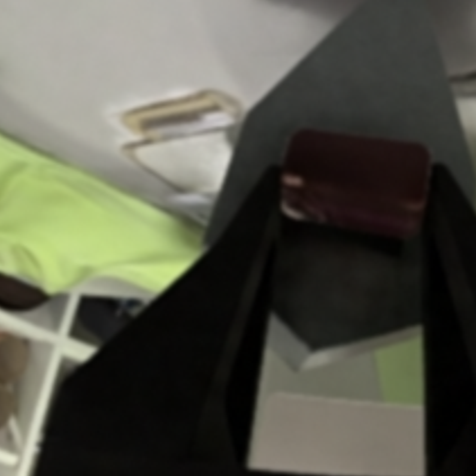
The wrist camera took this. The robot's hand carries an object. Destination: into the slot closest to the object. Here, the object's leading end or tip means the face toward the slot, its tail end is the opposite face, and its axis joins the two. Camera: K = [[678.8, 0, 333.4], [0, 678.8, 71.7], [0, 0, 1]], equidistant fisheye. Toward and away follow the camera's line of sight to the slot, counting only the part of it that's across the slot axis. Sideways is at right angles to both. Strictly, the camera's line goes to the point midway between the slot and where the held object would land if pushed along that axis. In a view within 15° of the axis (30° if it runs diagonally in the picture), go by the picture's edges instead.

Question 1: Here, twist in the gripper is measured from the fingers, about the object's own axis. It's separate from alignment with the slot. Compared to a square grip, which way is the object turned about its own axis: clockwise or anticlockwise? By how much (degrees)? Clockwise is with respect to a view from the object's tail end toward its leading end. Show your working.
Across its leading end, its midline runs from (289,191) to (419,213)
Square in the fingers, that would run from (288,201) to (420,203)
So it's rolled about 9° clockwise
=> Clockwise, 9°

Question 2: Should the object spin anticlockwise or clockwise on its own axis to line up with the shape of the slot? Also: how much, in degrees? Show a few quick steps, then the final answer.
Across its leading end, its midline runs from (289,191) to (419,213)
Matched to the slot, that would run from (290,190) to (419,214)
So it's rolled about 1° anticlockwise
=> Clockwise, 1°

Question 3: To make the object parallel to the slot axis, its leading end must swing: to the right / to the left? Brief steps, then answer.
Leading end at (353,202)
20 mm back along its center line: (346,166)
If it were straight, that would be at (373,168)
The difference has a component of 24.5 px to the left
At about 4.82 px/mm, that's 24.5 / 4.82 = 5.1 mm
Its tail end leans asin(5.1 / 20) = 15° that way, so its leading end points to the right
=> Left

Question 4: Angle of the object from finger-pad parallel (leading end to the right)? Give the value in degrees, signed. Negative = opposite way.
8

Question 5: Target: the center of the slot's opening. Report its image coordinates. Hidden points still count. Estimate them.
(348,211)

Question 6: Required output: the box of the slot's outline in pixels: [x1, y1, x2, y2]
[270, 161, 422, 261]

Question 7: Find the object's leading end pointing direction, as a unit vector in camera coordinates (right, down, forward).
[0.11, 0.55, 0.83]

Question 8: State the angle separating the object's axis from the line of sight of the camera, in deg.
23°

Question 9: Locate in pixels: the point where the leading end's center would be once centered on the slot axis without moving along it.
(353,203)

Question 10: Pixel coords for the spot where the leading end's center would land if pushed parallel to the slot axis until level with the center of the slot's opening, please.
(349,210)
